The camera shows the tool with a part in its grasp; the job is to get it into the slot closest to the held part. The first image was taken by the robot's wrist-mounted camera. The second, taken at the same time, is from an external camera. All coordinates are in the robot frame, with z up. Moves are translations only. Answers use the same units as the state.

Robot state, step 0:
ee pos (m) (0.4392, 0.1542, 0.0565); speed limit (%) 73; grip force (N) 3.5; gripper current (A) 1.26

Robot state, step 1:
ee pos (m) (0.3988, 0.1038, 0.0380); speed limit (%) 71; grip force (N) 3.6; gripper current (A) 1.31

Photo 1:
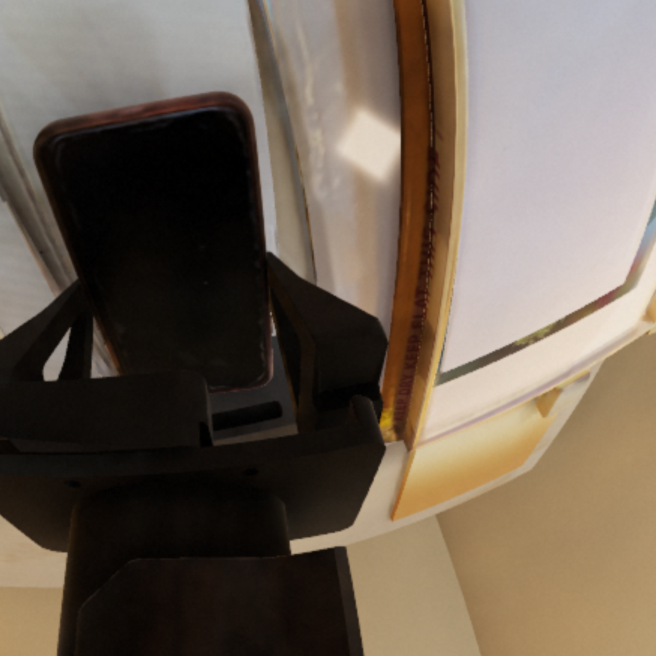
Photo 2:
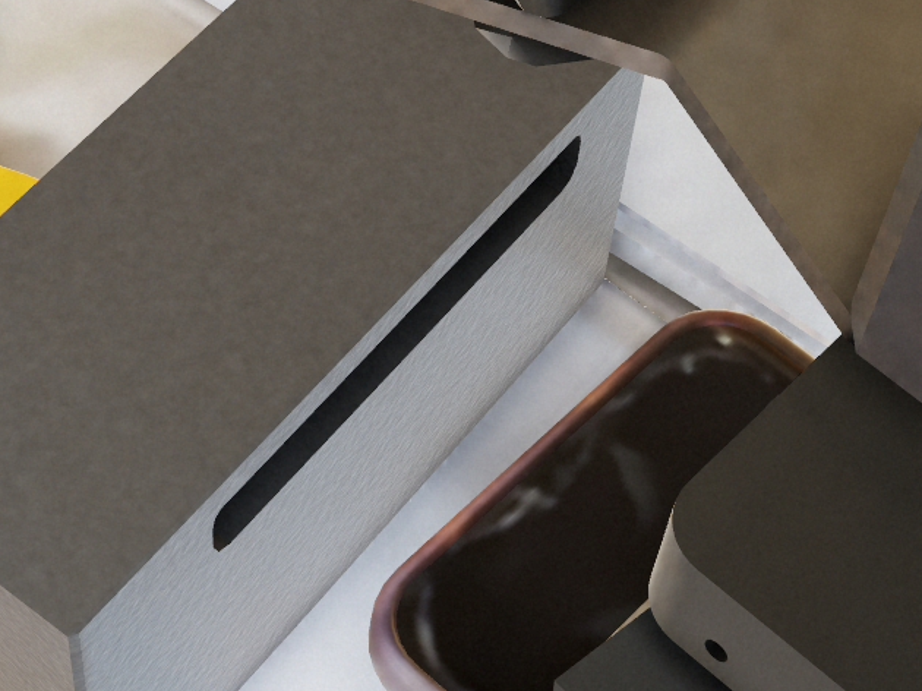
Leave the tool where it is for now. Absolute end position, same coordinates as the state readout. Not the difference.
(0.3988, 0.1038, 0.0380)
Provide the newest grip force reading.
3.6 N
